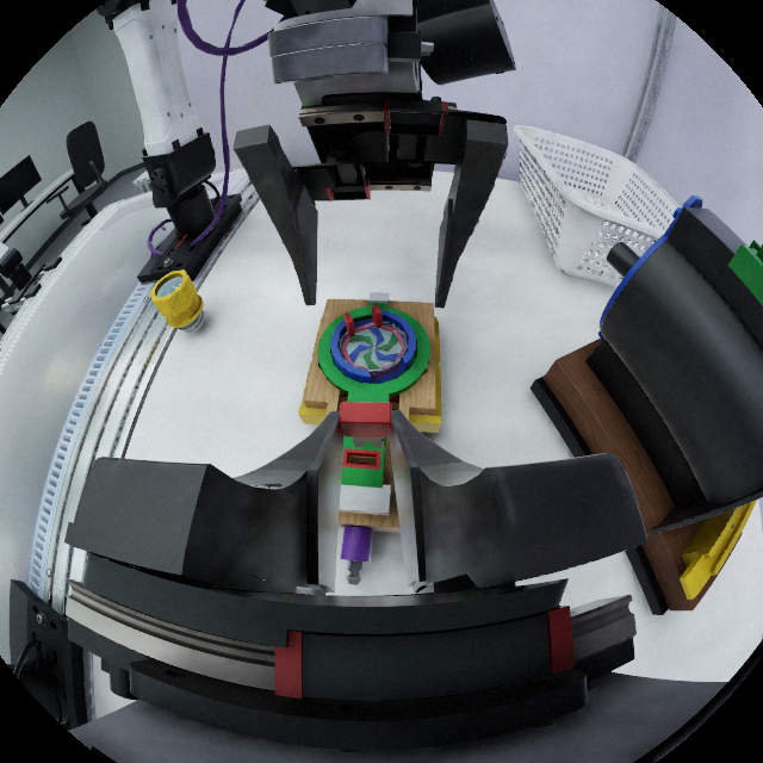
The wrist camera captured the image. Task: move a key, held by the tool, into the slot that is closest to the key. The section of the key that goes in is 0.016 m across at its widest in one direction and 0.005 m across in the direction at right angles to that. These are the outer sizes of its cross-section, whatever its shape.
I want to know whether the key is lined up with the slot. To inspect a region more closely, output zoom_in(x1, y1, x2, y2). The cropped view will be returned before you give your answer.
zoom_in(300, 370, 420, 490)
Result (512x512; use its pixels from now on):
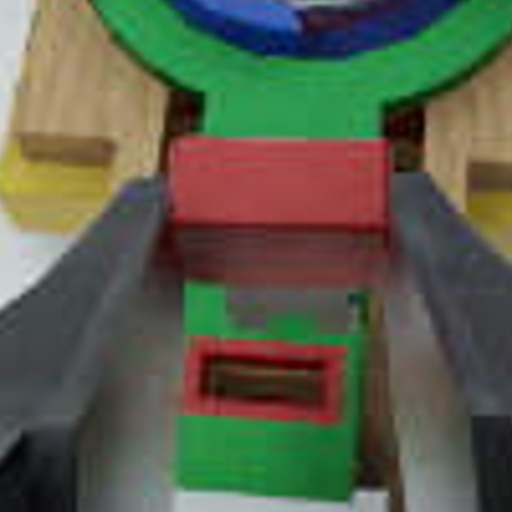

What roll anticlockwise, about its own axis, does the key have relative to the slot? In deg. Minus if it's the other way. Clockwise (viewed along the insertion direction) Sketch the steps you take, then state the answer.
Across its bottom, its midline runs from (241, 321) to (350, 323)
Matched to the slot, that would run from (241, 318) to (349, 326)
So it's rolled about 3° anticlockwise
Final answer: 3

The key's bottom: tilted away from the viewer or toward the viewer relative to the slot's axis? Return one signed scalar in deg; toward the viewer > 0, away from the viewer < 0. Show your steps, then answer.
If it were straight, the key would be seen about 20° from end-on
It's seen about 16° from end-on
Its top leans 20 - 16 = 4° toward the viewer, so its bottom points away from the viewer
Final answer: -4

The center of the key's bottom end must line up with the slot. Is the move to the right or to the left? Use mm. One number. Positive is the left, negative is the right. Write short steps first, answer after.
Bottom at (295, 322), slot at (263, 379)
Gap along the axis ≈ 16.3 mm
Pushed straight in, it lands at (301, 360)
Its miss has a component of 41.8 px to the right
Scale that way ≈ 6.99 px/mm
Offset = 41.8 / 6.99 = 6.0 mm
Final answer: 6.0

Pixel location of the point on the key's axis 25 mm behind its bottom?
(289, 265)

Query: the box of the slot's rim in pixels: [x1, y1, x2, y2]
[200, 354, 326, 405]

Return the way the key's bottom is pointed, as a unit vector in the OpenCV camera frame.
[0.00, 0.45, 0.89]

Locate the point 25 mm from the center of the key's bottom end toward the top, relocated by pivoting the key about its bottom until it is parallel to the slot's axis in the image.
(284, 250)
